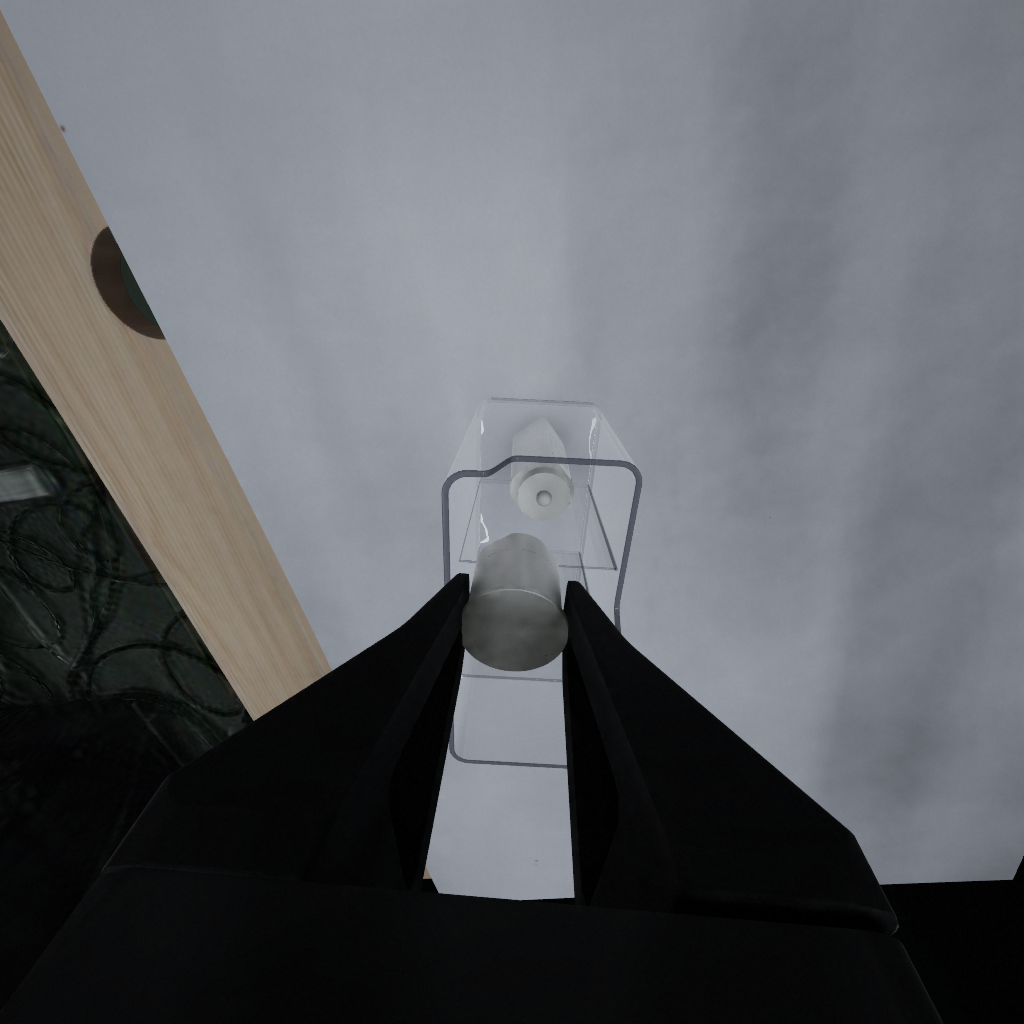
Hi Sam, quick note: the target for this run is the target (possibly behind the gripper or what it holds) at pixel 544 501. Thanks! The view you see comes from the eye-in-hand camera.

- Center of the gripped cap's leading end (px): (517, 568)
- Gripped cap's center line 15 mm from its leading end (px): (515, 602)
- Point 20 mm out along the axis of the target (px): (546, 528)
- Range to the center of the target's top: 15.8 cm
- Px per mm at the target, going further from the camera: 2.6
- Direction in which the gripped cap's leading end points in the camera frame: [0.05, -0.49, 0.87]
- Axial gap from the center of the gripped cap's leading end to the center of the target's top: 3.42 cm
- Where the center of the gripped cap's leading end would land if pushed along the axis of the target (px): (519, 515)
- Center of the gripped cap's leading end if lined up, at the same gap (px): (548, 552)
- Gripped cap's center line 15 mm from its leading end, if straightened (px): (516, 600)
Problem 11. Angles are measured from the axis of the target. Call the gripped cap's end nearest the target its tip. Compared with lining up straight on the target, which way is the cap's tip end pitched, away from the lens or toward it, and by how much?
Toward the lens, 2.9°
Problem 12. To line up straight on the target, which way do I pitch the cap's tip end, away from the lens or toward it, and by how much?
Away from the lens, 2.9°
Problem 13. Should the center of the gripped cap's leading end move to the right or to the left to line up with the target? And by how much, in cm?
0.90 cm right
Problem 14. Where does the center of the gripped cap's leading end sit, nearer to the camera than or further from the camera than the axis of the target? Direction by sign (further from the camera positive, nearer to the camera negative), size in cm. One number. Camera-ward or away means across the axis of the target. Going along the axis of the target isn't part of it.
0.52
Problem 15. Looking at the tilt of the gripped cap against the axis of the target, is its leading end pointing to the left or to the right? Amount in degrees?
1.2° right
